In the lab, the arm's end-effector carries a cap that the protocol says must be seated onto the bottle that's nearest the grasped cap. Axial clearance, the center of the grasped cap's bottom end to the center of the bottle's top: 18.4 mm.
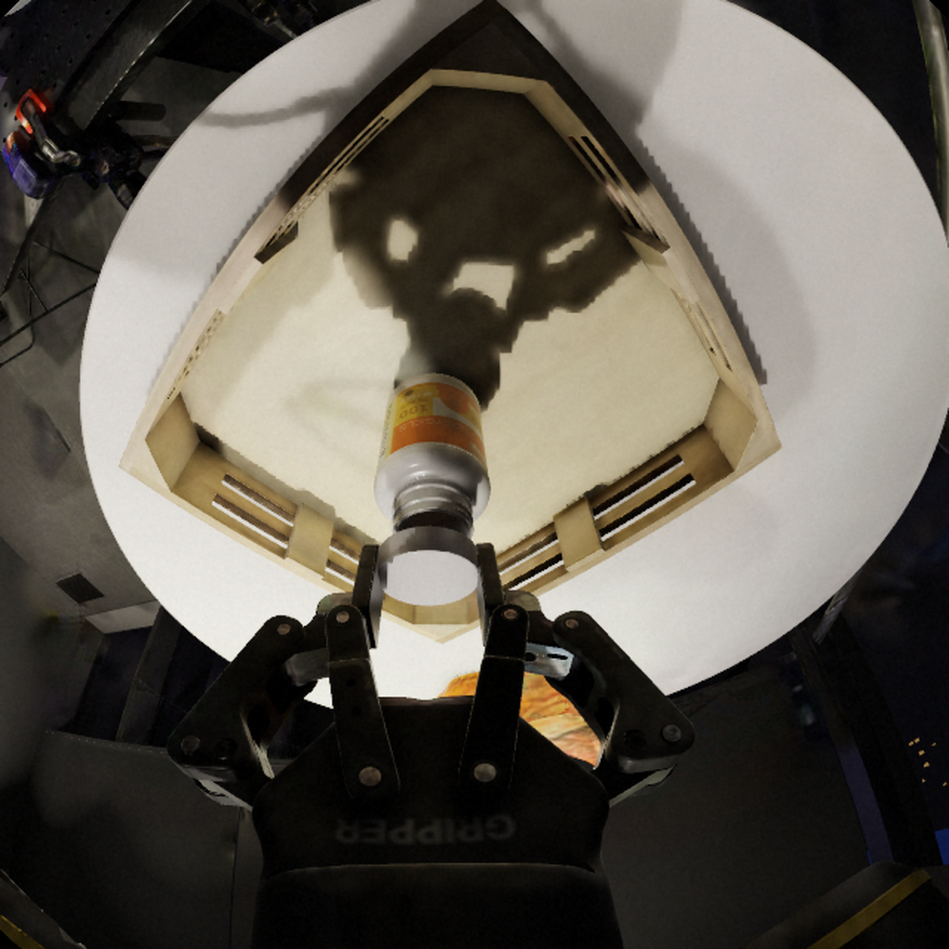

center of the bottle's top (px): (432, 536)
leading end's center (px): (428, 557)
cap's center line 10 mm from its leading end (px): (428, 578)
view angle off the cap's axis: 54.6 degrees
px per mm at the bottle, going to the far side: 1.5
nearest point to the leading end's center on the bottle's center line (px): (432, 569)
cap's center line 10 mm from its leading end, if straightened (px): (428, 578)
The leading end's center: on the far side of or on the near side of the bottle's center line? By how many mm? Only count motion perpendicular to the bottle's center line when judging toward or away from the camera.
near side, 8.0 mm
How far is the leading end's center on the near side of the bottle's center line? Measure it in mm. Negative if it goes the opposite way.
8.0
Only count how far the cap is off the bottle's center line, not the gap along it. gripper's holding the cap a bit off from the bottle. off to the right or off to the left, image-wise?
to the left
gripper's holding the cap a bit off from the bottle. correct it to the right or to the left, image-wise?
to the right
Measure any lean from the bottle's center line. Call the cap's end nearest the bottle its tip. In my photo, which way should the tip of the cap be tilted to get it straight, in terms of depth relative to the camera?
Away from the camera
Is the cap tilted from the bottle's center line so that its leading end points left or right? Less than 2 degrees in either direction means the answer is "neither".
neither
